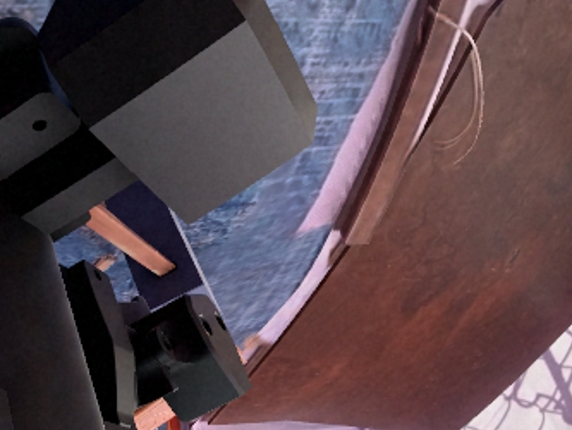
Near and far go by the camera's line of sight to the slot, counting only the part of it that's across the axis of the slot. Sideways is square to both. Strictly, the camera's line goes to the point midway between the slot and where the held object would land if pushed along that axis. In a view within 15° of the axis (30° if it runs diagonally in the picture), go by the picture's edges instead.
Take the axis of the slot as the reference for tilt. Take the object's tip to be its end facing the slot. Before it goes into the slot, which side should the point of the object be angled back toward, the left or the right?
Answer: It should be angled back toward the left.

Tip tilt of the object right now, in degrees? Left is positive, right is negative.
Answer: -9.1°

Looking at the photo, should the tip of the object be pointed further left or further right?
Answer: It should be pointed further left.

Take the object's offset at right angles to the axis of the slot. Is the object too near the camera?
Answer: Yes

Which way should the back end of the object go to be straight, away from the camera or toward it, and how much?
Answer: Away from the camera, 2.1 degrees.

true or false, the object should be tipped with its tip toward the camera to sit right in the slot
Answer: true
